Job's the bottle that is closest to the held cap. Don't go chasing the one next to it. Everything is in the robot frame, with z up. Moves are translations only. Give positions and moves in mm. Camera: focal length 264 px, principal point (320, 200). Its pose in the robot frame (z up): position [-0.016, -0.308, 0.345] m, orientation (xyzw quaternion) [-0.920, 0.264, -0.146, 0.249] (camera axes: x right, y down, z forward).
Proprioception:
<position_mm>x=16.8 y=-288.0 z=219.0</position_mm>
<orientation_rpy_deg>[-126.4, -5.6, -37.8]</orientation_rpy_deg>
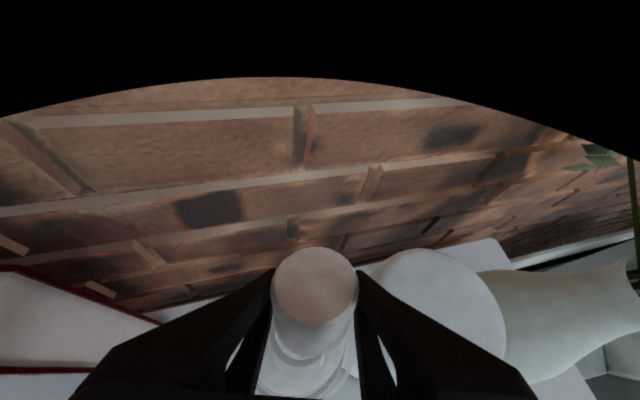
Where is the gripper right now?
x=16.8 y=-288.0 z=219.0

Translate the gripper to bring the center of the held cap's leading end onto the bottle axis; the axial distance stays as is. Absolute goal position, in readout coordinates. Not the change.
x=13.8 y=-288.7 z=219.0
